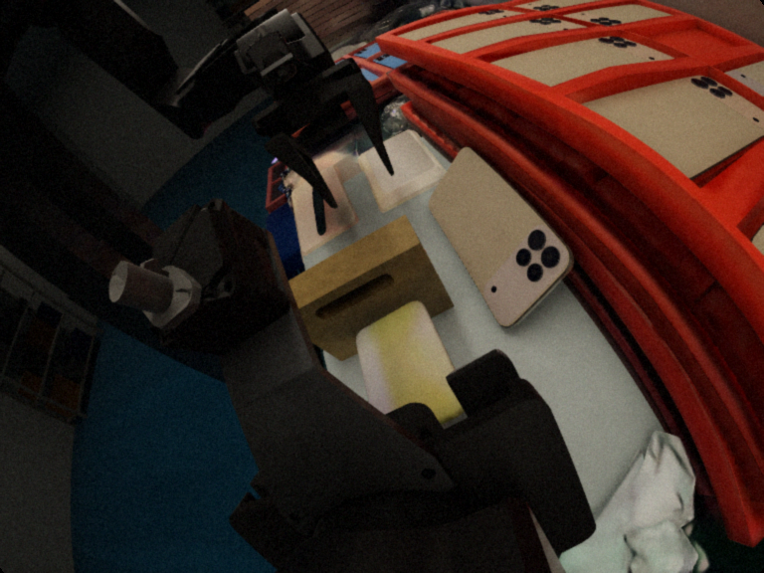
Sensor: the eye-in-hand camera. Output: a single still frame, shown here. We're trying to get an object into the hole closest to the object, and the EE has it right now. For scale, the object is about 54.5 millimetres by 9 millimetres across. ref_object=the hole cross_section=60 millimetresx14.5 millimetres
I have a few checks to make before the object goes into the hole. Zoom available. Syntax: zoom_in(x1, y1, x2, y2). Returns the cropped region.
zoom_in(250, 210, 480, 440)
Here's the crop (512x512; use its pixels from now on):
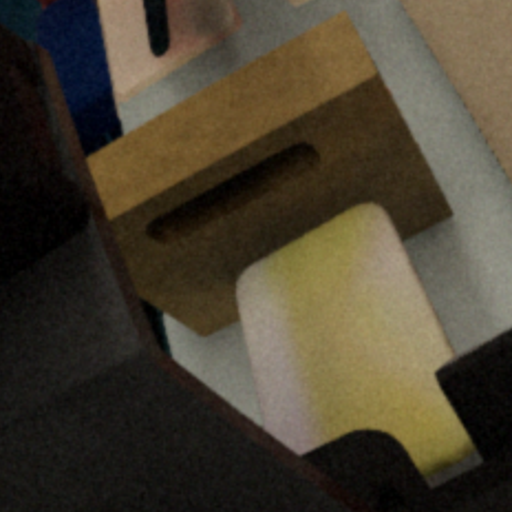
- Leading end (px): (306, 240)
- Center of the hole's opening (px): (231, 195)
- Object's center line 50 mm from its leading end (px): (347, 361)
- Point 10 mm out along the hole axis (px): (237, 220)
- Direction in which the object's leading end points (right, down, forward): [-0.21, -0.58, 0.79]
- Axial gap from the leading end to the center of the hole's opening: 12 mm
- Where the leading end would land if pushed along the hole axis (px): (296, 211)
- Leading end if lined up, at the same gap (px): (239, 226)
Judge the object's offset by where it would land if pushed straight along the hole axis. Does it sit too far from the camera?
Yes.
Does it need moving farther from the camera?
No.
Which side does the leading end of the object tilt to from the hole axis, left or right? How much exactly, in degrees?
Right, 1°
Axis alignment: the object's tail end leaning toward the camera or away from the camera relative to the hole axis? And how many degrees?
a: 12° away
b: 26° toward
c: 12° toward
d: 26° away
c
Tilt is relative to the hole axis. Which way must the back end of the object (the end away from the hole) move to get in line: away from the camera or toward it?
Away from the camera
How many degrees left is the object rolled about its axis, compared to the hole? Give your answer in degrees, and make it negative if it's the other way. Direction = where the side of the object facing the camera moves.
1
